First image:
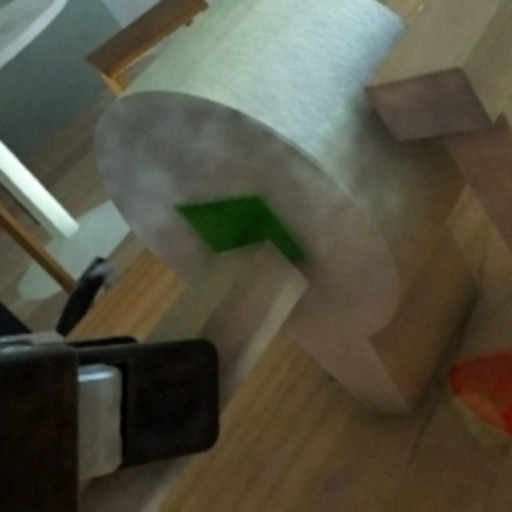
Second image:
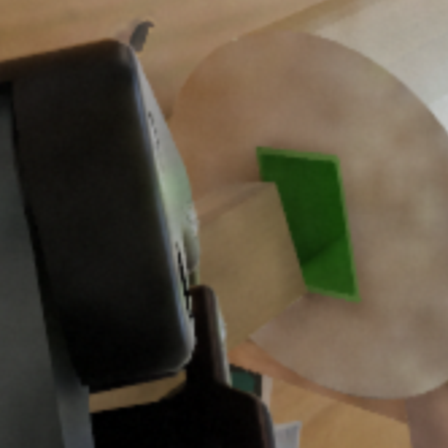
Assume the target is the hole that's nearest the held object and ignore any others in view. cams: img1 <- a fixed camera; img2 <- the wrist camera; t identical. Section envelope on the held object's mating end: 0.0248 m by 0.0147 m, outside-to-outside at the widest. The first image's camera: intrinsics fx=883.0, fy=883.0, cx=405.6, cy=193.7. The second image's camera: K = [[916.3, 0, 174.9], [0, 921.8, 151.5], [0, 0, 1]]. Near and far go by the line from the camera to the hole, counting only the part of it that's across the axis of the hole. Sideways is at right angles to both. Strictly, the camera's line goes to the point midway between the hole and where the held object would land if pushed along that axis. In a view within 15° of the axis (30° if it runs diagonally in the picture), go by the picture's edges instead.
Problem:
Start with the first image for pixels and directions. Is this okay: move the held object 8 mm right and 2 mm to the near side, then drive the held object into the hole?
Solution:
Not yet. That move goes the wrong way. Twist the held object 8° clockwise, as seen from its back end. Move the held object 8 mm left and 2 mm to the near side. Then push it straight in.

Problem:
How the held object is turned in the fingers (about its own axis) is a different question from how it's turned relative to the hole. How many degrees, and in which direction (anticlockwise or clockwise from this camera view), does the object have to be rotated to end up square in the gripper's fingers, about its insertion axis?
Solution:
8°, clockwise

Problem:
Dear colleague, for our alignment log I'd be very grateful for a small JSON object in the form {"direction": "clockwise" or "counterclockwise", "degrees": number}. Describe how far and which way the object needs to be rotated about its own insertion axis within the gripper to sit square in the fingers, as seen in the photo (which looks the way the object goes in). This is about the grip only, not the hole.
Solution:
{"direction": "clockwise", "degrees": 8}

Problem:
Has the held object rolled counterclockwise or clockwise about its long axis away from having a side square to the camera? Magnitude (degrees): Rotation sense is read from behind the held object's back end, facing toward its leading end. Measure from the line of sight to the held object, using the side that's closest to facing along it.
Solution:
22° clockwise
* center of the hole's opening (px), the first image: (240, 231)
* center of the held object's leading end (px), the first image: (259, 267)
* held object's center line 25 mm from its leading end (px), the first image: (198, 352)
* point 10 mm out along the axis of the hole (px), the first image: (217, 263)
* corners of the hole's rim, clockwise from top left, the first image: (177, 207), (258, 196), (306, 257), (224, 263)
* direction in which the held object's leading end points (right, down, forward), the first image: [0.42, -0.68, 0.60]
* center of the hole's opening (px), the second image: (307, 224)
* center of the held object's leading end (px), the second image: (266, 237)
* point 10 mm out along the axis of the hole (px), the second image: (277, 244)
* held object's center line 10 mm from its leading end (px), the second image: (236, 257)
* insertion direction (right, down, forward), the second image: [0.68, -0.35, 0.64]
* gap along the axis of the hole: 4 mm
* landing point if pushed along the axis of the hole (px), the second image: (277, 229)
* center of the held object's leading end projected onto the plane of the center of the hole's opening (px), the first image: (267, 255)
